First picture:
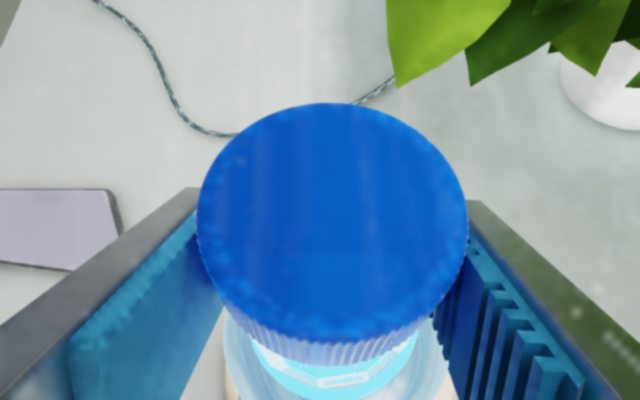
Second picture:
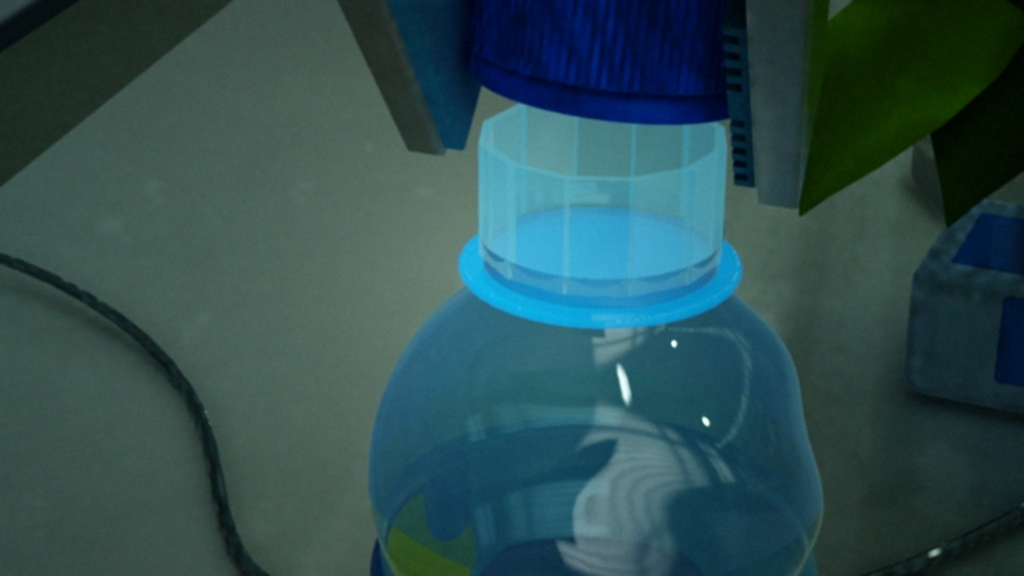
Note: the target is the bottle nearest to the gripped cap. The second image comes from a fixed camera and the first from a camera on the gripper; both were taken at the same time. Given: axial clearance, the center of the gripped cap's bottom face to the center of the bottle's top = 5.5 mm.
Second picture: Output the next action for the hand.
Swing the gripped cap's back end 5° left and 5° toward the camera, pivoting on its lower end. Move the gripped cap 1.0 mm left and 4.9 mm toward the camera. Then push it straight on.
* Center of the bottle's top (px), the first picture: [328, 287]
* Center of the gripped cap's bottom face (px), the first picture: [328, 254]
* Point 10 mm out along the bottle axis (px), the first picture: [326, 273]
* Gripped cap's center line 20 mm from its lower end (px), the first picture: [332, 200]
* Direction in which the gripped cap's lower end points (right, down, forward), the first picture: [-0.02, 0.51, 0.86]
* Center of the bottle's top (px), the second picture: [602, 135]
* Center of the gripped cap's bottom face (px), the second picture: [610, 87]
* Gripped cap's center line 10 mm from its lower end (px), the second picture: [619, 18]
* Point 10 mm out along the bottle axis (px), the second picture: [604, 68]
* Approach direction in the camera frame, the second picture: [0.00, 0.91, 0.42]
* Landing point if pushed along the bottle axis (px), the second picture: [609, 123]
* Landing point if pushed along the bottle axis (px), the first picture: [329, 262]
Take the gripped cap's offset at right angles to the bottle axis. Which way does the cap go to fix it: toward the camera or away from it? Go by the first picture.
Toward the camera, 4.9 mm.
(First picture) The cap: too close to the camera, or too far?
Too far
